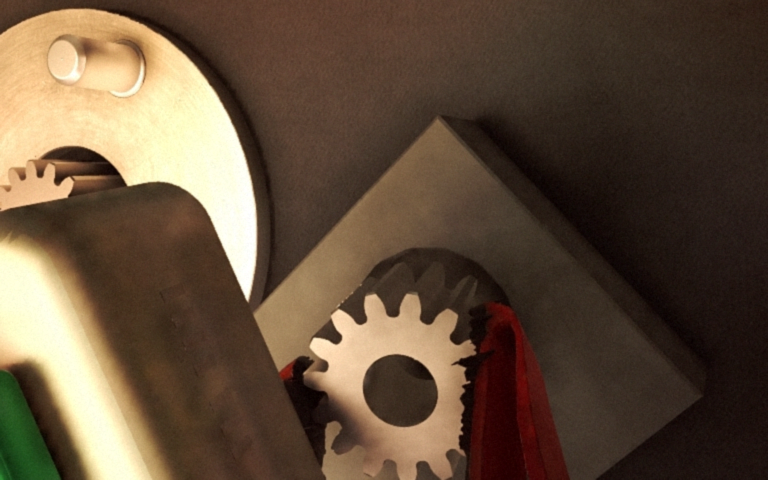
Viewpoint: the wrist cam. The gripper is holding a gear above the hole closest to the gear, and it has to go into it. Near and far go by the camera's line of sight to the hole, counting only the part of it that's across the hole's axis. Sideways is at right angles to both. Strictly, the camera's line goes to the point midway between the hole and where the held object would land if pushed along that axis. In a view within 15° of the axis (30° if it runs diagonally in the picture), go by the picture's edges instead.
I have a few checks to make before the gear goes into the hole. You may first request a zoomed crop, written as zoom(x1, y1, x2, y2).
zoom(270, 110, 640, 480)
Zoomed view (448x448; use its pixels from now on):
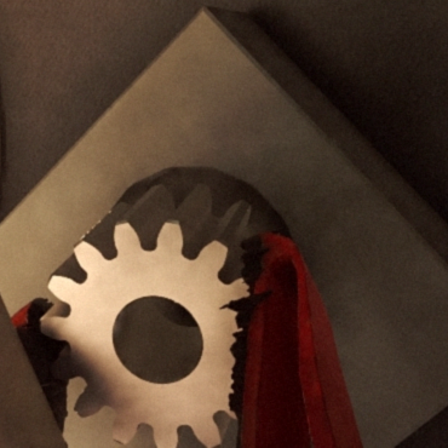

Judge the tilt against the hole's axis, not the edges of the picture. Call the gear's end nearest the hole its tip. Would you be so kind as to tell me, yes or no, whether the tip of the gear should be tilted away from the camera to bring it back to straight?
No

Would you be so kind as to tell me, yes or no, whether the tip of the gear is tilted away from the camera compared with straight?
Yes

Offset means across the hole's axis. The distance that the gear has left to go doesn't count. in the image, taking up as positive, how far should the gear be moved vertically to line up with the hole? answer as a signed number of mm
+2 mm

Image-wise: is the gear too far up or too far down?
Too far down

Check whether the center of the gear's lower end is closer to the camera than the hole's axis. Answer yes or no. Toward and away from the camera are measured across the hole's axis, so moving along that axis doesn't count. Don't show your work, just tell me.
yes

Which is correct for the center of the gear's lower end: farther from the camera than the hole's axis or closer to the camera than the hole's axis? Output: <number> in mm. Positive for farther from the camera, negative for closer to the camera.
-1

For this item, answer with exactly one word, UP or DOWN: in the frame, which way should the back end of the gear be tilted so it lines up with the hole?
UP

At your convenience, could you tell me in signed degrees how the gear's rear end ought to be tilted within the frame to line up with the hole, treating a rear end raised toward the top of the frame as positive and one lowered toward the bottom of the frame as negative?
+10.4°
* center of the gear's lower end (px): [188, 289]
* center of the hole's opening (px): [193, 274]
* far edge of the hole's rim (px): [109, 323]
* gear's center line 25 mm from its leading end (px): [157, 339]
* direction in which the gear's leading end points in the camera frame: [0.26, -0.21, 0.94]
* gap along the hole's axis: 8 mm
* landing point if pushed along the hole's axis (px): [202, 280]
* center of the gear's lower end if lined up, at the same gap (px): [179, 282]
